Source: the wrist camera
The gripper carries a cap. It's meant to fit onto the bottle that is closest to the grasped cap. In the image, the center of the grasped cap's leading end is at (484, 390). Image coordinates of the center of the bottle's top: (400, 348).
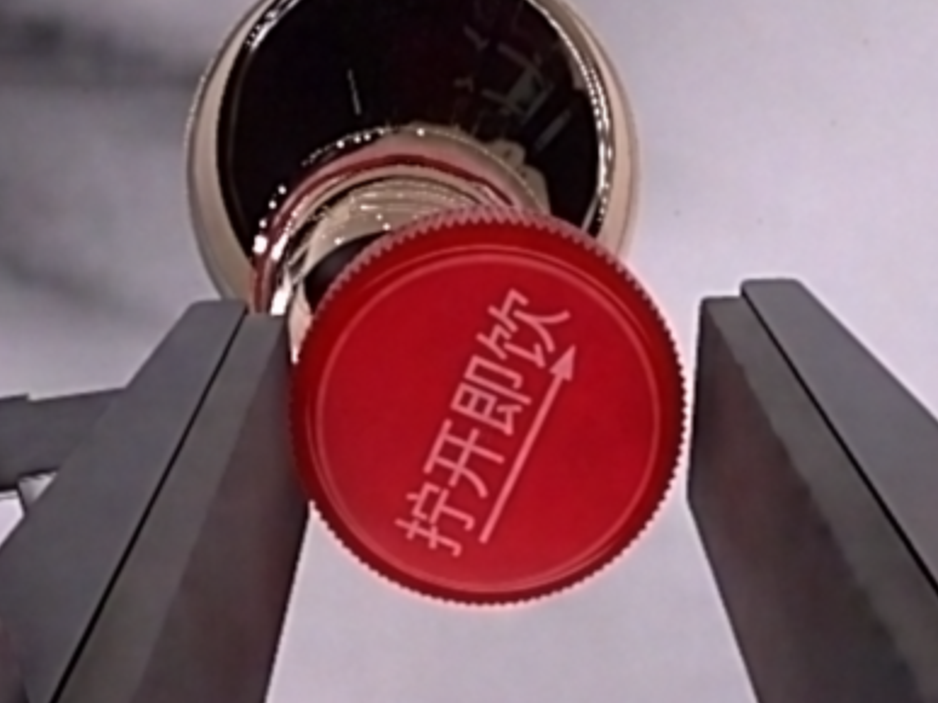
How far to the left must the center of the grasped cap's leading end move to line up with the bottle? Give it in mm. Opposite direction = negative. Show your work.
Leading end at (484, 390), bottle at (400, 348)
Gap along the axis ≈ 11.7 mm
Pushed straight on, it lands at (480, 340)
Its miss has a component of 79.7 px to the right
Scale that way ≈ 10.88 px/mm
Offset = 79.7 / 10.88 = 7.3 mm
So: 7.3

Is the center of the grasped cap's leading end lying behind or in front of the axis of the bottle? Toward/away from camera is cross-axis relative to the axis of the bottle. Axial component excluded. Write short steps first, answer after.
Leading end at (484, 390), bottle at (400, 348)
Gap along the axis ≈ 11.7 mm
Pushed straight on, it lands at (480, 340)
Its miss has a component of 8.3 px toward the viewer
Scale that way ≈ 10.32 px/mm
Offset = 8.3 / 10.32 = 0.8 mm
So: in front

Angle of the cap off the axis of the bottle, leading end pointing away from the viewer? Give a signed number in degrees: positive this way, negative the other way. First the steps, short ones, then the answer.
If it were straight, the cap would be seen about 23° from end-on
It's seen about 13° from end-on
Its back end leans 23 - 13 = 10° toward the viewer, so its leading end points away from the viewer
So: 10
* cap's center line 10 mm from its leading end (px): (486, 420)
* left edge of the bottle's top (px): (263, 348)
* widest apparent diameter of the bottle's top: 274 px
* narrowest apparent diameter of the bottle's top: 256 px
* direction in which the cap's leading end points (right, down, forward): [0.01, -0.34, 0.94]
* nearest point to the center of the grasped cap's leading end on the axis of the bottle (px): (396, 399)
